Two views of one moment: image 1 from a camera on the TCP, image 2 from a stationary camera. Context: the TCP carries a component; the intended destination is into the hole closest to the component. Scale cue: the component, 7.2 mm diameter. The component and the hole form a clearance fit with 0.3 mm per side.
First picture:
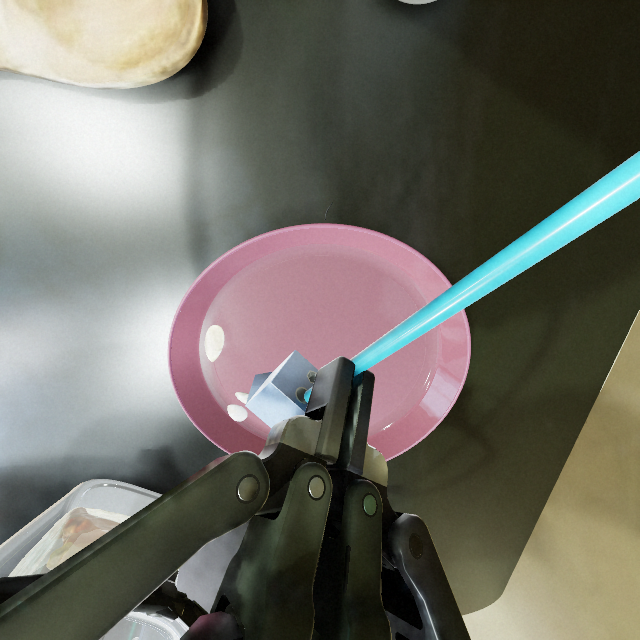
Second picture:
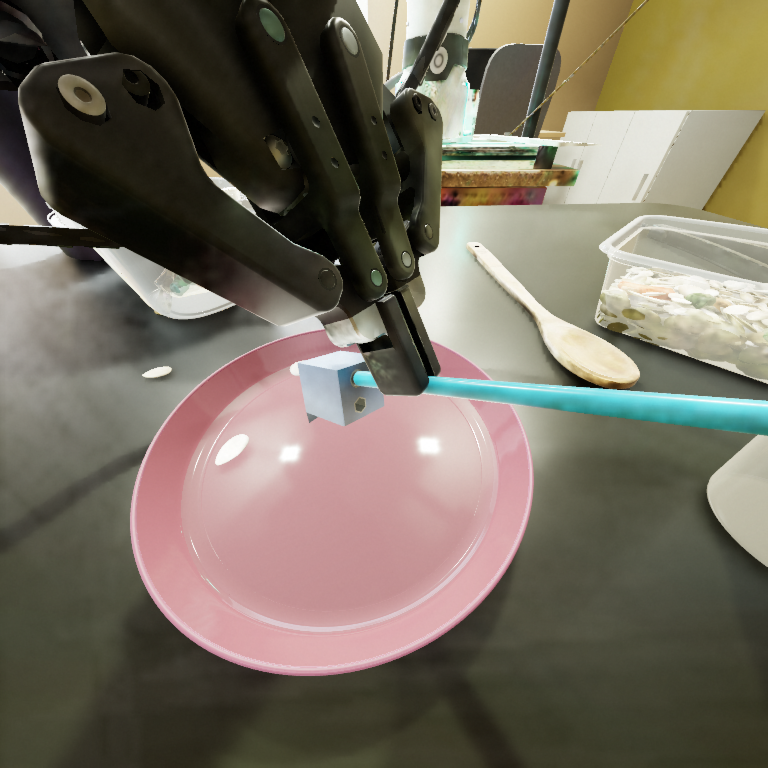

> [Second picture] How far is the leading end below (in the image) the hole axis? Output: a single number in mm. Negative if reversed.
-0.1
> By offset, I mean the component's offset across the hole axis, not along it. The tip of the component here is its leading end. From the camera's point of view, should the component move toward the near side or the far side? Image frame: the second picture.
Toward the far side.
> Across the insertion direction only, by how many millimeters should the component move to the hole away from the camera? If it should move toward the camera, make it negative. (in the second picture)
+3.0 mm
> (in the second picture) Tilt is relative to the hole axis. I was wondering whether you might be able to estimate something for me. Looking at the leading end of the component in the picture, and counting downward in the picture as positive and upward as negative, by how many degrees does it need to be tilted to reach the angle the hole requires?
-4°
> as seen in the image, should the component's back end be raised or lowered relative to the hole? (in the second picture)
it should be lowered.
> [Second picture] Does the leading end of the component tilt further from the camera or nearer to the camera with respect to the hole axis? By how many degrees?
further, 1°
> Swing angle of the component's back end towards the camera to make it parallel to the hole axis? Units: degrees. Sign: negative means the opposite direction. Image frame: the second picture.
-1
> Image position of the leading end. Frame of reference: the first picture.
[309, 397]
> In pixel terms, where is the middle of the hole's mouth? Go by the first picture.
[302, 395]
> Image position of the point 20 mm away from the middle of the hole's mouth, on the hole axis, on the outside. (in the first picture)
[324, 379]
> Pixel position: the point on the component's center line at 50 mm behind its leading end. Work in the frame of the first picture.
[373, 354]
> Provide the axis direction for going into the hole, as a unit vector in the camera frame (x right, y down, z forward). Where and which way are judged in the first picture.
[-0.57, 0.57, 0.59]
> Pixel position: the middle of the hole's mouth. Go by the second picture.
[357, 378]
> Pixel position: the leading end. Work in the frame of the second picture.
[358, 378]
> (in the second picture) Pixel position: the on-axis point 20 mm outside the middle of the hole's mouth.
[387, 384]
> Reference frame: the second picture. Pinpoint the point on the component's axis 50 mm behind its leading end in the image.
[450, 387]
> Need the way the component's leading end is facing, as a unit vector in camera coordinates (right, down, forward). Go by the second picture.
[-0.75, -0.08, 0.66]
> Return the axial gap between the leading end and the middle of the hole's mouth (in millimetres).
3.7 mm
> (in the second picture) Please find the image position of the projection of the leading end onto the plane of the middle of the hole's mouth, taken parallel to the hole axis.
[352, 377]
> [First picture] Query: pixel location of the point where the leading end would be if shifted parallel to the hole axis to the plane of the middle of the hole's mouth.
[305, 400]
